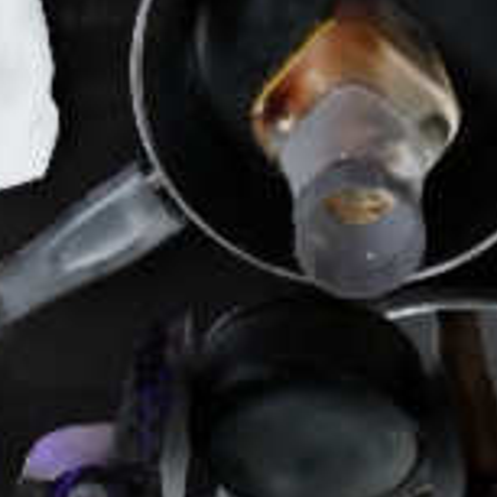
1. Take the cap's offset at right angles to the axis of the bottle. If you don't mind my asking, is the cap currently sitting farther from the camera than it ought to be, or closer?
closer
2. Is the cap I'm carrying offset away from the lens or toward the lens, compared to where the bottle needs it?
It's offset toward the lens.
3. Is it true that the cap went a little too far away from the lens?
No
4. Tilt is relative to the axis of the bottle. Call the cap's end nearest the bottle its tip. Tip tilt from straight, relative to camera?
5° toward the camera.
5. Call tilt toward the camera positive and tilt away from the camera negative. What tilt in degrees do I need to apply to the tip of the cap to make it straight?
-5°
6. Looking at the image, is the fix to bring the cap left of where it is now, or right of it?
The fix is to bring it right.
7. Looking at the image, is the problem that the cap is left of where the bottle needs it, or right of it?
It's left of it.
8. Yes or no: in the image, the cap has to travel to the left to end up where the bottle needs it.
No
